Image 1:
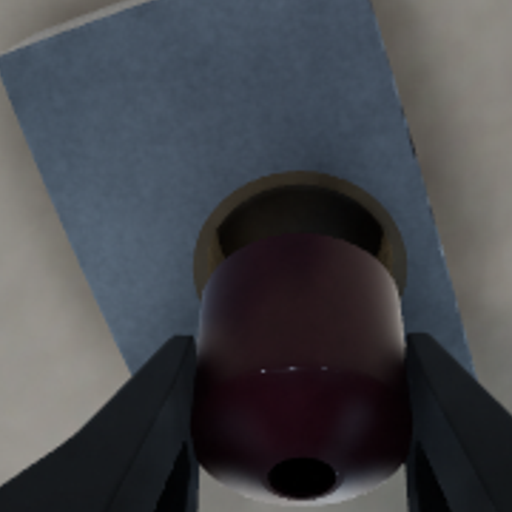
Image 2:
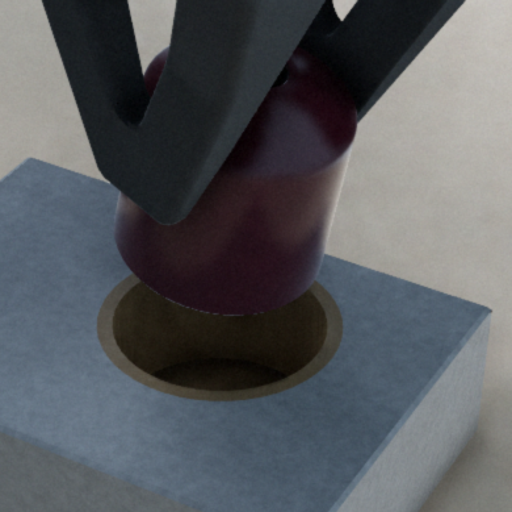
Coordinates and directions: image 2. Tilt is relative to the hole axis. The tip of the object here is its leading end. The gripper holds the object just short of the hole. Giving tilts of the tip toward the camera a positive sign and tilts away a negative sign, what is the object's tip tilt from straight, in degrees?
-9°
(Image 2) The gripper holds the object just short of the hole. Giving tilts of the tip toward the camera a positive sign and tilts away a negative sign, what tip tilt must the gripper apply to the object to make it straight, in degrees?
+9°
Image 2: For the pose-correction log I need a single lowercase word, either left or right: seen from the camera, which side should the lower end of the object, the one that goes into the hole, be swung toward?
right
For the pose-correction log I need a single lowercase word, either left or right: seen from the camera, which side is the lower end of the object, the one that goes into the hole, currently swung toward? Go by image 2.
left
